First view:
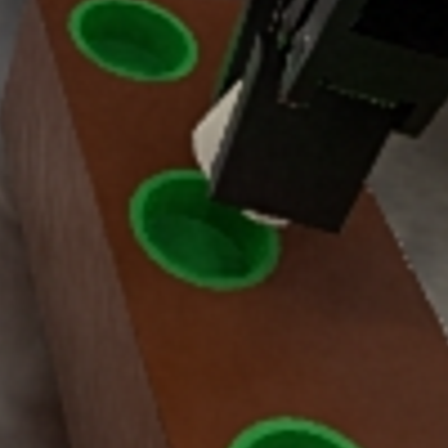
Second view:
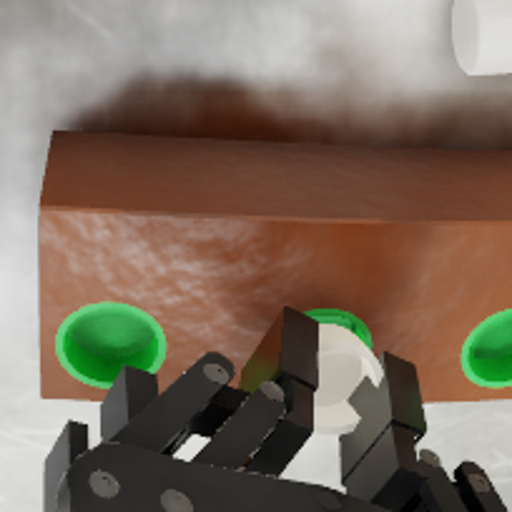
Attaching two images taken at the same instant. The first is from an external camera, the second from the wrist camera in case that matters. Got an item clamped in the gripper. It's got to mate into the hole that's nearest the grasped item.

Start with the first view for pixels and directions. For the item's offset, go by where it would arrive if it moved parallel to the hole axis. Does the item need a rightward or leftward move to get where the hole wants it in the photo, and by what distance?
Leftward, 1.6 mm

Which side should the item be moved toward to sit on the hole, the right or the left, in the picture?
left

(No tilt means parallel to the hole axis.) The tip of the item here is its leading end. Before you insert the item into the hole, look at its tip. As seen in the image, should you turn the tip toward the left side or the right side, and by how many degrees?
The right side, 17 degrees

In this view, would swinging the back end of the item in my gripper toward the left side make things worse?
No

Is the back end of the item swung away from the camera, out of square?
Yes

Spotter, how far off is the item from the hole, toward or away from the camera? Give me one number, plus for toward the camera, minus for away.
-2.9 mm

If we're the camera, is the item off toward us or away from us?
away from us

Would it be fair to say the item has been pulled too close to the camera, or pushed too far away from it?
pushed
